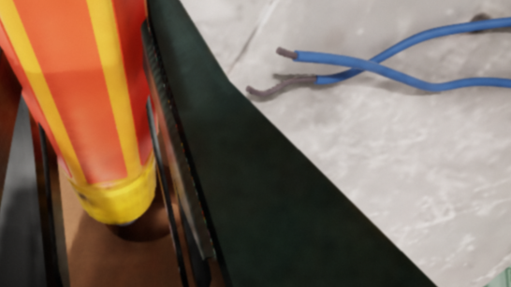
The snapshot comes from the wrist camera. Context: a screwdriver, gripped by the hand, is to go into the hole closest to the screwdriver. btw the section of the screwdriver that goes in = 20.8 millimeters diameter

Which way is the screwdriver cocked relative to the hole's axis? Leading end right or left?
left
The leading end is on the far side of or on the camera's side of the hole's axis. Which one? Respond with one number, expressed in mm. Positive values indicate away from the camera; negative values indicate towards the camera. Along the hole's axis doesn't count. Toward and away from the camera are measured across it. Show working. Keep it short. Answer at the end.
Leading end at (123, 210), hole at (145, 200)
Gap along the axis ≈ 1.2 mm
Pushed straight in, it lands at (124, 212)
Its miss has a component of 3.6 px towards the camera
Scale that way ≈ 2.88 px/mm
Offset = 3.6 / 2.88 = 1.2 mm
Answer: -1.2
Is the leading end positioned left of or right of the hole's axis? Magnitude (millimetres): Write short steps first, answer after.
Leading end at (123, 210), hole at (145, 200)
Gap along the axis ≈ 1.2 mm
Pushed straight in, it lands at (124, 212)
Its miss has a component of 23.7 px left
Scale that way ≈ 3.48 px/mm
Offset = 23.7 / 3.48 = 6.8 mm
Answer: left, 6.8 mm
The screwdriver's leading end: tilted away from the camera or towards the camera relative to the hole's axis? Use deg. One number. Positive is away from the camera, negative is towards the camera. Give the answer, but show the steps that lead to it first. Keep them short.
If it were straight, the screwdriver would be seen about 34° from end-on
It's seen about 24° from end-on
Its back end leans 34 - 24 = 10° towards the camera, so its leading end points away from the camera
Answer: +10
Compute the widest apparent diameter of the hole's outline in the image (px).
92 px
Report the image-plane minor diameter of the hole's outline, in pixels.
76 px
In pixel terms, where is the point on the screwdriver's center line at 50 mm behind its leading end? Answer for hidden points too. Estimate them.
(93, 109)
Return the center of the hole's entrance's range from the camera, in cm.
14.7 cm
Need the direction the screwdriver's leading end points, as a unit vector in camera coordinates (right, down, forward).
[0.07, 0.44, 0.89]
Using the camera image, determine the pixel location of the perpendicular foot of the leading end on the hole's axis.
(144, 198)
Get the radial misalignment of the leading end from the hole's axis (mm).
6.9 mm
